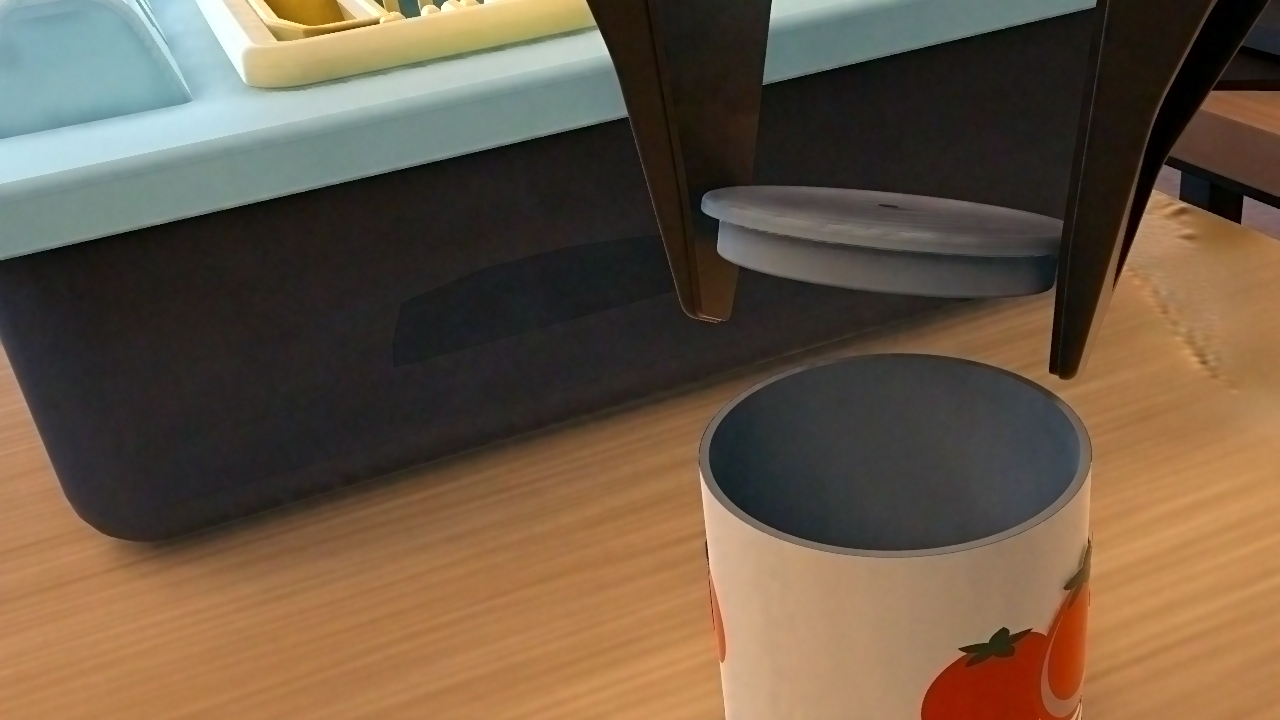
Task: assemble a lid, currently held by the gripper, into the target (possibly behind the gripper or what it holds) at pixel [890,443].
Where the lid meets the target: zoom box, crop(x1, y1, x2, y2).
crop(550, 90, 1150, 690)
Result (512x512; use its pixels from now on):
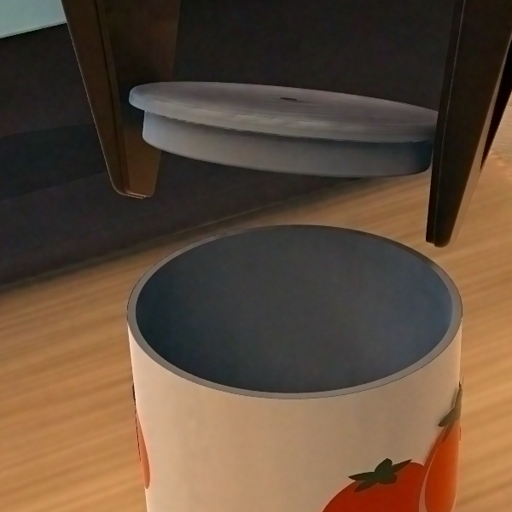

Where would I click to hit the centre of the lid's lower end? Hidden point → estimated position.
(283, 150)

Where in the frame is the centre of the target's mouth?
(290, 301)

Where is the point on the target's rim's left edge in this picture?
(134, 304)

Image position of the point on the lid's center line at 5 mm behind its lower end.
(287, 116)

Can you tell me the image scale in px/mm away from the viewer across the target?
3.9

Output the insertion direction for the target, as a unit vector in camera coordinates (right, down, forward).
[0.11, 0.88, 0.46]

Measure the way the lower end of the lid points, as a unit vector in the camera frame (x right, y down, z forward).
[-0.08, 0.97, 0.23]

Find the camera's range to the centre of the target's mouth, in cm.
16.1 cm

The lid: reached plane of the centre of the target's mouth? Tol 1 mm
no

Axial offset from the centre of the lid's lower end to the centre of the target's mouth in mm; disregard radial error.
12.7 mm

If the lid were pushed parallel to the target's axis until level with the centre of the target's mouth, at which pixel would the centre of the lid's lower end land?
(285, 227)

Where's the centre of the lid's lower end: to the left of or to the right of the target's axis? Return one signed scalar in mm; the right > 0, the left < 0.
-0.3

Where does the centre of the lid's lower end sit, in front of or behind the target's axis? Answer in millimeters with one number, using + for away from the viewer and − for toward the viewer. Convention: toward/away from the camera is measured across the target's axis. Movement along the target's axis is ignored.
+21.2

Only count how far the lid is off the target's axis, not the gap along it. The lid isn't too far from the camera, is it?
Yes, it is.

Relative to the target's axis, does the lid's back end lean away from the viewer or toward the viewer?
away

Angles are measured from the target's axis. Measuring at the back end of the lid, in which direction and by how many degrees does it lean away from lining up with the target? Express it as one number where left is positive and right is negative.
-8°

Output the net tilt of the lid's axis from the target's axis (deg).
18 degrees
